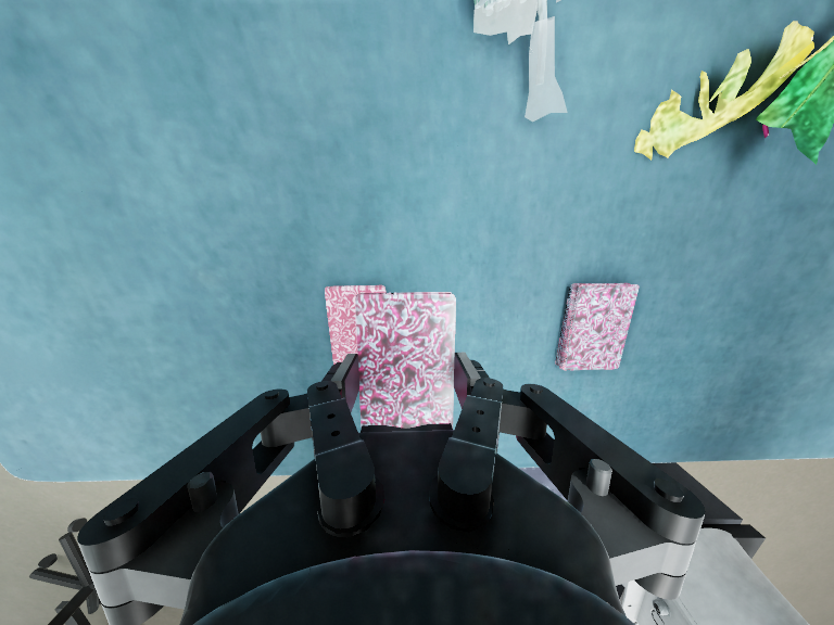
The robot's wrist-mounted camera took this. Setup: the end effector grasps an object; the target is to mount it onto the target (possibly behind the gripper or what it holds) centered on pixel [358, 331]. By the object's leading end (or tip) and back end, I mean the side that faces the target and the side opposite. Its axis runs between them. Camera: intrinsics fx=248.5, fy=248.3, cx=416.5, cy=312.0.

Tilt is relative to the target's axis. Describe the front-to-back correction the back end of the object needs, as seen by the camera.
Leaning away from the camera

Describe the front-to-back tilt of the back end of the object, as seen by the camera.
Leaning toward the camera

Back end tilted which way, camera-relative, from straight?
Toward the camera.

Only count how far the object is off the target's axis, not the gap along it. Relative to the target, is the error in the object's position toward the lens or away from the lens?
Toward the lens

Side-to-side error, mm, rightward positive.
42 mm

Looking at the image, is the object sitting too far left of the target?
No

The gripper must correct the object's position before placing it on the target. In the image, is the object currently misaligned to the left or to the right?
To the right
